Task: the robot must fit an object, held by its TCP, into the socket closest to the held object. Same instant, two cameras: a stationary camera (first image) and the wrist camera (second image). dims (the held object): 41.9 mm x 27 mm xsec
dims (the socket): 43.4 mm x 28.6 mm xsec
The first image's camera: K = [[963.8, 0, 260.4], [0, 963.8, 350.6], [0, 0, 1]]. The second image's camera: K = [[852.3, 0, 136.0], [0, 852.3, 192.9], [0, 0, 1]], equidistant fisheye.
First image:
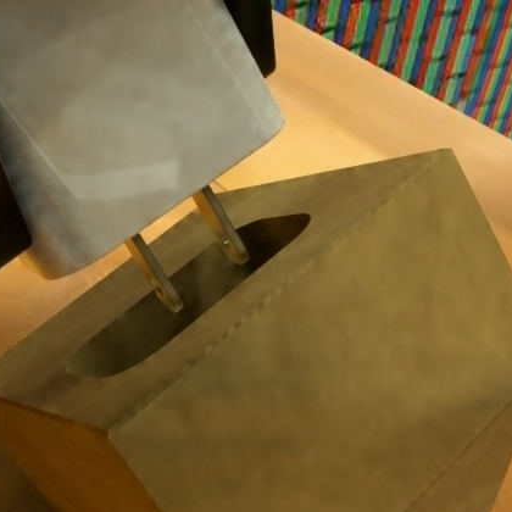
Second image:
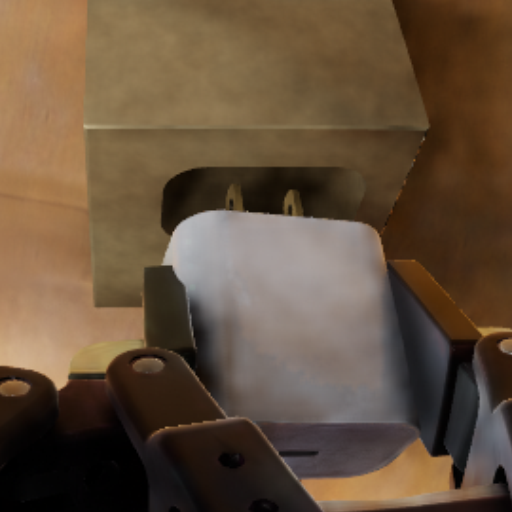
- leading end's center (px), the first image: (209, 285)
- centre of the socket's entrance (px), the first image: (187, 291)
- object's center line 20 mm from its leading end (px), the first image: (141, 172)
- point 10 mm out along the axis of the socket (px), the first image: (153, 238)
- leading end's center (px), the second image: (261, 191)
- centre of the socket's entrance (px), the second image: (262, 206)
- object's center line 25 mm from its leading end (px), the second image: (275, 293)
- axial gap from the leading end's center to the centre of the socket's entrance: 0.4 mm
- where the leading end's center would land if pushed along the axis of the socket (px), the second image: (261, 190)
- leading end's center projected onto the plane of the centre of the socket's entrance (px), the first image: (210, 287)

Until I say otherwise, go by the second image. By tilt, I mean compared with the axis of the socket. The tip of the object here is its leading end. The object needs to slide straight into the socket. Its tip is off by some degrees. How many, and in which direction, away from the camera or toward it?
3 degrees, away from the camera.

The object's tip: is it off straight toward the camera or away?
Away, by 3°.

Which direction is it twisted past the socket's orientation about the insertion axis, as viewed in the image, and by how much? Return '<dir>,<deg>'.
clockwise,9

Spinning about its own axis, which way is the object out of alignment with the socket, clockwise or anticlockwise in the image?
It's out clockwise.

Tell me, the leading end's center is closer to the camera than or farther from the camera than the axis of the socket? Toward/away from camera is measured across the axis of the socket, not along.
closer

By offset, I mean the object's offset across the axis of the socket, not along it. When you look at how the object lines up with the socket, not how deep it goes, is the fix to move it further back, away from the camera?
Yes

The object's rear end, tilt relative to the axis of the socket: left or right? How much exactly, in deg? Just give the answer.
1 deg right

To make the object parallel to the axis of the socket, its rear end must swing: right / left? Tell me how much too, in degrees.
1 deg left

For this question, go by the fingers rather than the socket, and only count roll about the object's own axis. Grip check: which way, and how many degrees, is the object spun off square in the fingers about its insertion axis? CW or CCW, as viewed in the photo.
CW 9°

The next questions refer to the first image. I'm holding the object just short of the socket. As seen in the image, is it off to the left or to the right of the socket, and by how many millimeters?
To the right, 3.4 mm
